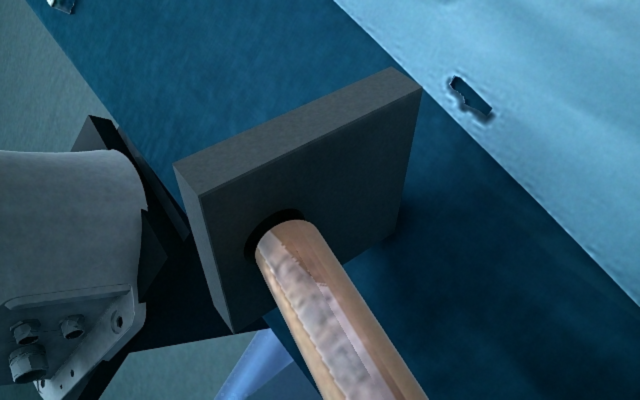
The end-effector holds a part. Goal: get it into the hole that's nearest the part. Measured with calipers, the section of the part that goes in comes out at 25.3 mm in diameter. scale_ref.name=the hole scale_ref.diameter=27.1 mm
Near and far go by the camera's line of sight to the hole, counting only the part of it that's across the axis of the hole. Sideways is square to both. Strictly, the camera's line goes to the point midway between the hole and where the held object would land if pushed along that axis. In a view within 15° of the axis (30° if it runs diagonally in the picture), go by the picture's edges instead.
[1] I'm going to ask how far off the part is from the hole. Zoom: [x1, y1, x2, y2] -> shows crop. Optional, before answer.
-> [180, 90, 490, 400]
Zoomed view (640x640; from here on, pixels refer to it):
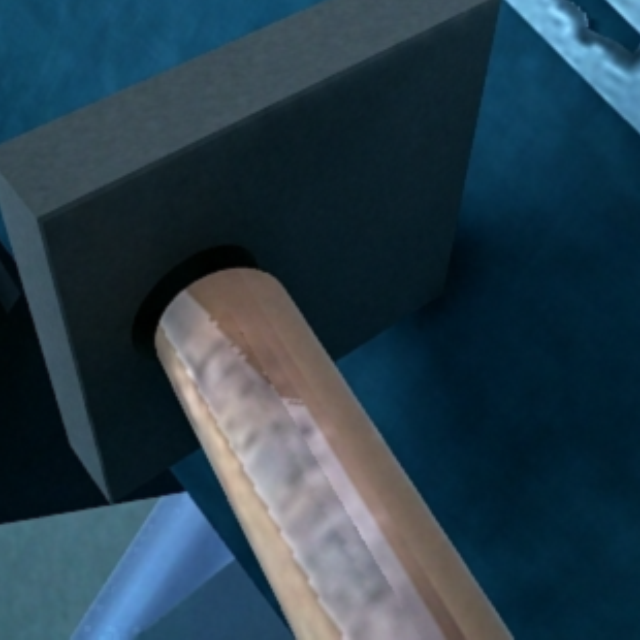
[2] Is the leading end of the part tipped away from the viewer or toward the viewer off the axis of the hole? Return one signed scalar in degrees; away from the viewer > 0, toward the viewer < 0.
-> 9
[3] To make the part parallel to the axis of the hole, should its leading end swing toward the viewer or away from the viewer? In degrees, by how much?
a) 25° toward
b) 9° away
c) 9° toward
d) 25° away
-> c
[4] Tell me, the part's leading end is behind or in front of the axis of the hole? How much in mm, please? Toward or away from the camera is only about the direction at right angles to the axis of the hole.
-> Behind, 1.8 mm
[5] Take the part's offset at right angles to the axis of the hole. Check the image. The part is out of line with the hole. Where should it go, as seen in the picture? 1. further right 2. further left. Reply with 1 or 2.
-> 2
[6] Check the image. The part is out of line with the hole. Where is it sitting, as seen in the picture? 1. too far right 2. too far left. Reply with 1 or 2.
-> 1
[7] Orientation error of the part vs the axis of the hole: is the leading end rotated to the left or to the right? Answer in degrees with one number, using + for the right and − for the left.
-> 9
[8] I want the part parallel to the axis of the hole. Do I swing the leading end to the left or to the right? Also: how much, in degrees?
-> Left, 9°
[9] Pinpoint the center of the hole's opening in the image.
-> (196, 304)
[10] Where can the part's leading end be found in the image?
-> (217, 315)
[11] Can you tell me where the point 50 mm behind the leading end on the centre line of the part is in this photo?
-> (347, 543)
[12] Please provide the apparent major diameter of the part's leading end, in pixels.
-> 136 px
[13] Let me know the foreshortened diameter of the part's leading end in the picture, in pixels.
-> 87 px
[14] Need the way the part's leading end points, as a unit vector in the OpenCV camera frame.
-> [-0.43, -0.61, 0.67]
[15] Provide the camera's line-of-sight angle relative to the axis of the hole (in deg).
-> 57°
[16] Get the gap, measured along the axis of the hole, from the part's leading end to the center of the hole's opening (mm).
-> 3.5 mm
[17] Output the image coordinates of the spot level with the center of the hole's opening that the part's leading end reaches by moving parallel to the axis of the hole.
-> (206, 303)
